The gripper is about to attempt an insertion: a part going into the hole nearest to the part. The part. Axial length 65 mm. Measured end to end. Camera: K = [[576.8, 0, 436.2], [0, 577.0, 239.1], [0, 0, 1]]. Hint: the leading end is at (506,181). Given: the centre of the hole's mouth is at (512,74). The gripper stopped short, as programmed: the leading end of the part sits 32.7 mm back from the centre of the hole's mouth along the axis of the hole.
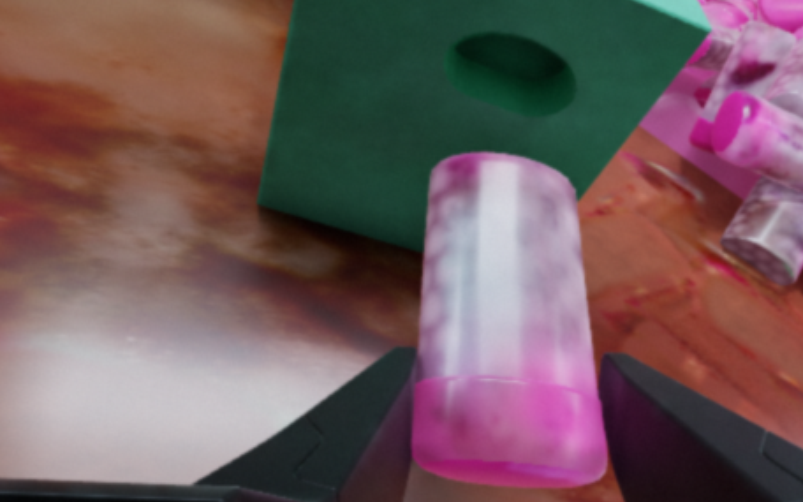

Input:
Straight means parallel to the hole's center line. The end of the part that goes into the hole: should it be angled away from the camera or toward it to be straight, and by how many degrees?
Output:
Away from the camera, 12°
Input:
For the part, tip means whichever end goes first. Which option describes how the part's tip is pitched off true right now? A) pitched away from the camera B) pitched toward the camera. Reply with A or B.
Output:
B
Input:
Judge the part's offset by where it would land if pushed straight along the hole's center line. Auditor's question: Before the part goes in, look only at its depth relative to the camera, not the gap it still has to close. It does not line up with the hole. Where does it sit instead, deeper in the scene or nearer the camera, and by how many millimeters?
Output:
Deeper in the scene, 7.7 mm
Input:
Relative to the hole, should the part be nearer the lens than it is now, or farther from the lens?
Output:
Nearer
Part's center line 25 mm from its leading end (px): (508,277)
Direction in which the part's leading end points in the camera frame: [0.04, -0.86, 0.51]
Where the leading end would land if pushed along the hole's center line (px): (505,100)
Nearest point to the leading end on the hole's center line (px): (515,154)
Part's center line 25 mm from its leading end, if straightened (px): (507,263)
